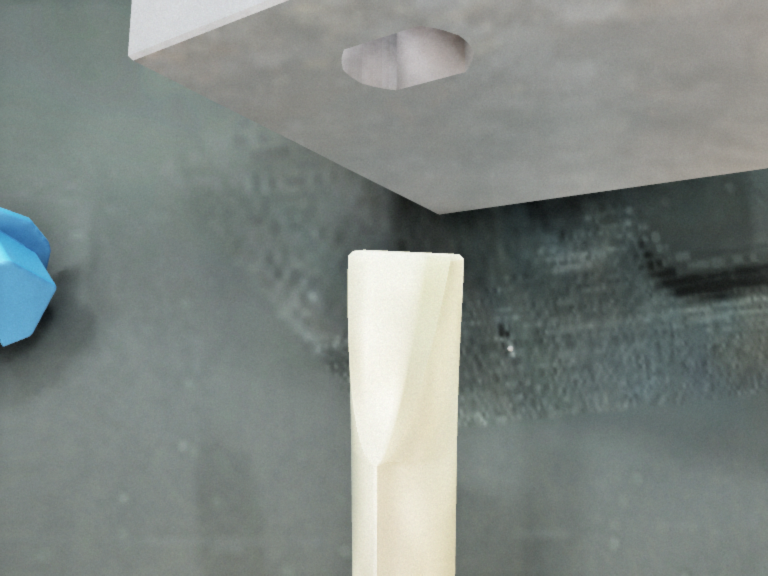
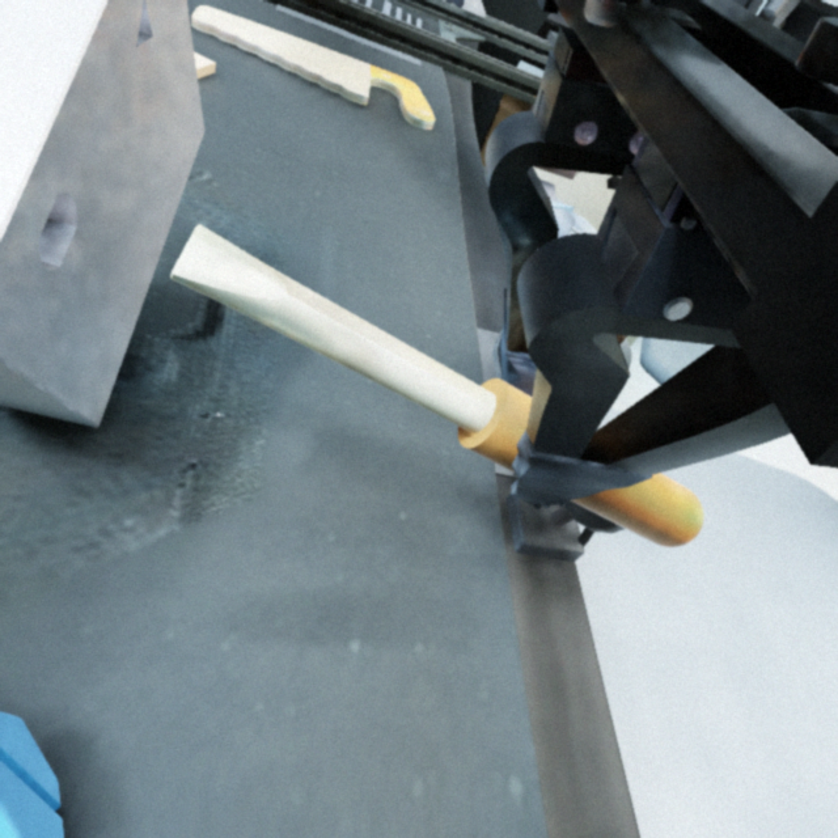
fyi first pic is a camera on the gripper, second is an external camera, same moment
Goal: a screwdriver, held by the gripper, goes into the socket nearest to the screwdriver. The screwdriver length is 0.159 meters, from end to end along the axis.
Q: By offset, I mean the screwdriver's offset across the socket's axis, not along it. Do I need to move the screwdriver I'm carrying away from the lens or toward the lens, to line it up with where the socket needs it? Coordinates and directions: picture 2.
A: I need to move it away from the lens.

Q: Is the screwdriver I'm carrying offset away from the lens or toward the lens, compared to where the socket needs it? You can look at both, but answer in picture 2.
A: It's offset toward the lens.

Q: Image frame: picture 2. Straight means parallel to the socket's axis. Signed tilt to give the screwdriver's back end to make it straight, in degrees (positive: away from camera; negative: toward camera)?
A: -10°

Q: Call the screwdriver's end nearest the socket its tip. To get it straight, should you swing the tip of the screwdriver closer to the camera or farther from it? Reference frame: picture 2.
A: farther

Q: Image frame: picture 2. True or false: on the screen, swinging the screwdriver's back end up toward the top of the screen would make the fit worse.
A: False

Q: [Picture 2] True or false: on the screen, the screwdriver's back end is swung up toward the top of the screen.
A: False
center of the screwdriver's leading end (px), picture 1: (404, 252)
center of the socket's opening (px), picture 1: (406, 61)
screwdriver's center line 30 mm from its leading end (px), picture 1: (403, 526)
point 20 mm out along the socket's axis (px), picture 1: (405, 230)
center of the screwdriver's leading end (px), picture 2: (183, 250)
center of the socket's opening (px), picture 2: (59, 232)
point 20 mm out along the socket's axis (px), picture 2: (165, 263)
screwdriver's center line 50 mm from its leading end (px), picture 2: (394, 365)
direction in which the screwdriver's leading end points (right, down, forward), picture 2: [-0.82, -0.42, -0.40]
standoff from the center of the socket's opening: 23.4 mm
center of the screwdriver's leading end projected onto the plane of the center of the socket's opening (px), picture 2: (55, 211)
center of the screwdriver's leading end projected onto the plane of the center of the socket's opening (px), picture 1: (405, 40)

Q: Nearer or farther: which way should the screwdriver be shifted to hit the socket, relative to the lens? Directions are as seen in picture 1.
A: Farther

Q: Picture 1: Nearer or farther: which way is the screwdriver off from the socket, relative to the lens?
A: Nearer
